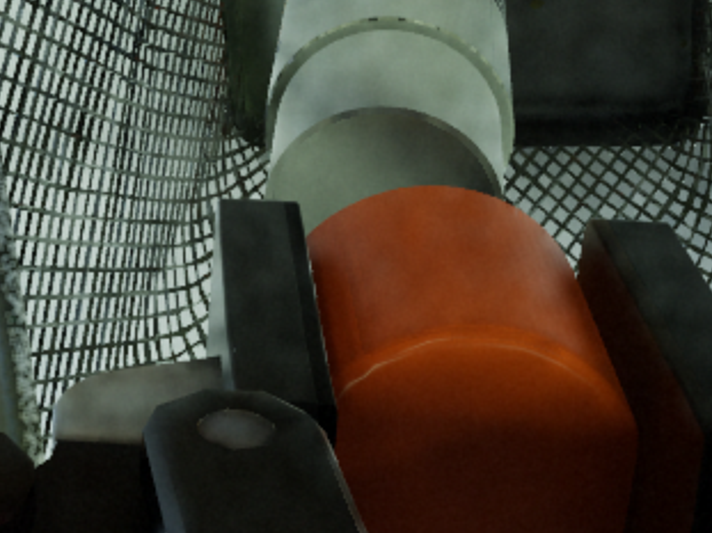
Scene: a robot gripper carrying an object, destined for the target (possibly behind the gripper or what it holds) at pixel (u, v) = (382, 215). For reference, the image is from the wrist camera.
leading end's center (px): (422, 327)
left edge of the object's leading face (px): (264, 329)
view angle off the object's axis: 30°
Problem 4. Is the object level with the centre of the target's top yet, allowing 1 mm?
no
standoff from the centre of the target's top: 26.3 mm
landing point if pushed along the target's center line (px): (424, 189)
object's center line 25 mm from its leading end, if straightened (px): (419, 498)
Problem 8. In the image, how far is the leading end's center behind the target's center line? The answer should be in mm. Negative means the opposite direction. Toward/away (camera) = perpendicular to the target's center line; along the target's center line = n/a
-3.1
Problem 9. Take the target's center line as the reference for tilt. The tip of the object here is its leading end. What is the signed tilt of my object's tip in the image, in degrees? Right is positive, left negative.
-8°
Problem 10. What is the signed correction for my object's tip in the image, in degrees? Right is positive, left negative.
8°
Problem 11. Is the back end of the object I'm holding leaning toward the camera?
Yes.
